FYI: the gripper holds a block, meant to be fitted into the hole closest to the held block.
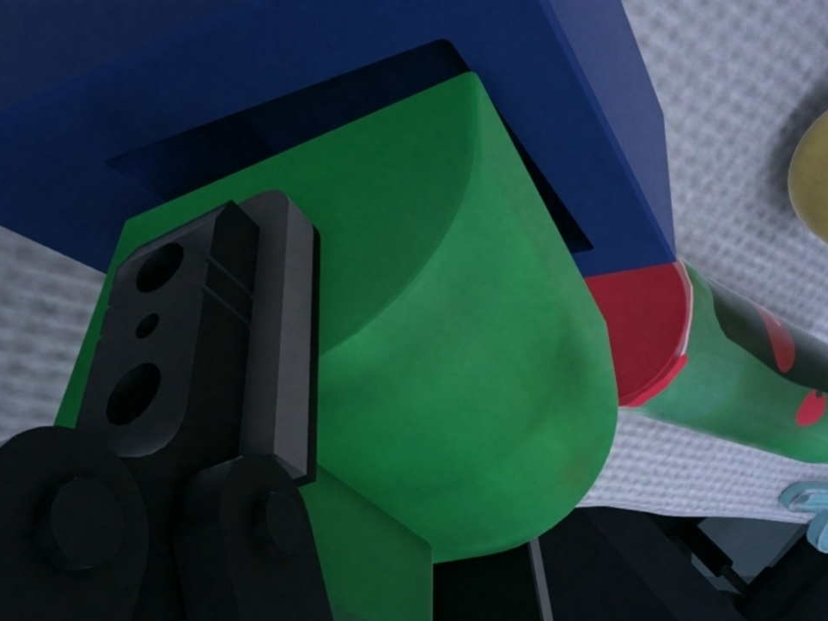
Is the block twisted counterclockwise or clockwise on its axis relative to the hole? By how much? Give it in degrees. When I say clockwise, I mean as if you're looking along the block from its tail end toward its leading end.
Clockwise, 1.0°

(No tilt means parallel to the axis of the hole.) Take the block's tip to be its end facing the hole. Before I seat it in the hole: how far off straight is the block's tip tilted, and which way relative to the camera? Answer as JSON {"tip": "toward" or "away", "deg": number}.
{"tip": "away", "deg": 16.1}

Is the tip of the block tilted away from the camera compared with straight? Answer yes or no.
yes

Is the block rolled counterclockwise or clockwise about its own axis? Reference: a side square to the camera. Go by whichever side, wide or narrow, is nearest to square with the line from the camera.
Counterclockwise

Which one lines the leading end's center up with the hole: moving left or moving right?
Left

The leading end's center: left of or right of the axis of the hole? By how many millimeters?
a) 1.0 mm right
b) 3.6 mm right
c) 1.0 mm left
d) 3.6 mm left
b

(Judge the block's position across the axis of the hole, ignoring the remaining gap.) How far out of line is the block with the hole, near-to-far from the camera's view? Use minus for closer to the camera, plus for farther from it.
+0.8 mm

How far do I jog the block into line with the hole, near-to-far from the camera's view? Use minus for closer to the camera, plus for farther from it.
-0.8 mm

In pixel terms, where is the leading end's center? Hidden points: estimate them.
(384, 278)

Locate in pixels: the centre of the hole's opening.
(368, 209)

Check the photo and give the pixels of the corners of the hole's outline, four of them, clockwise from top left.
(101, 161), (446, 36), (595, 249), (328, 299)

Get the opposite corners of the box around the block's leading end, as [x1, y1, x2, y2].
[122, 68, 607, 399]

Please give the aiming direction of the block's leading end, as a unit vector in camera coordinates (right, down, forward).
[0.02, -0.81, 0.59]

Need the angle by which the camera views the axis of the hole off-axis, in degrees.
60.6°

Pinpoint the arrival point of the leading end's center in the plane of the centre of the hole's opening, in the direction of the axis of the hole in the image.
(388, 212)
